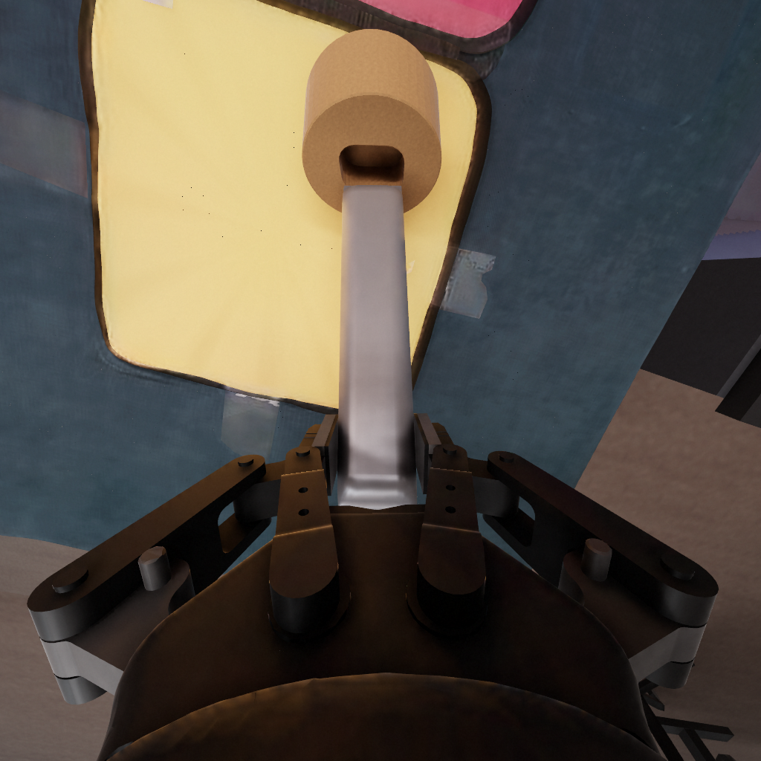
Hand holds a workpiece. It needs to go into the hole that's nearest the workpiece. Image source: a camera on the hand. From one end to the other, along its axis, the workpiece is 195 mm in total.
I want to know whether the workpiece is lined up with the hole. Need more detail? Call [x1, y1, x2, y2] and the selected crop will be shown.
[210, 30, 570, 390]
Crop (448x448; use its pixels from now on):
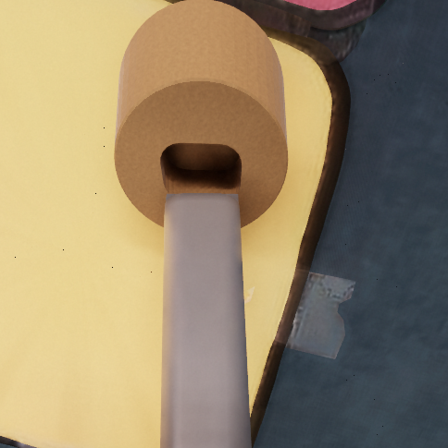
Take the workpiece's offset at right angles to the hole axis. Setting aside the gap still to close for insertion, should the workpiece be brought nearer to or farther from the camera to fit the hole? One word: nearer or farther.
nearer
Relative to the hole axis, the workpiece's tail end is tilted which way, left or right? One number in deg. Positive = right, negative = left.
1
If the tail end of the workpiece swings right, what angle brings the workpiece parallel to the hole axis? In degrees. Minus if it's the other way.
-1
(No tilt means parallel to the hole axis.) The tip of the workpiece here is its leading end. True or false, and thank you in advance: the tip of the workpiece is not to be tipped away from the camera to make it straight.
True
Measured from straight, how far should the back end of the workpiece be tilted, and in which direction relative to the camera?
3°, away from the camera
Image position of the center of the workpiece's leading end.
(202, 193)
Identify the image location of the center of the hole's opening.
(201, 175)
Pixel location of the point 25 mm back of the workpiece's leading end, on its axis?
(202, 234)
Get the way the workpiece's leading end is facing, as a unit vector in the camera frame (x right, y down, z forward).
[-0.02, -0.96, 0.26]
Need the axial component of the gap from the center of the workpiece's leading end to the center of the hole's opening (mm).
0.4
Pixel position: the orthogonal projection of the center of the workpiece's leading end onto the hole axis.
(201, 175)
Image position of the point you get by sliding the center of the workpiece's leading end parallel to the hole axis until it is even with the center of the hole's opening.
(202, 192)
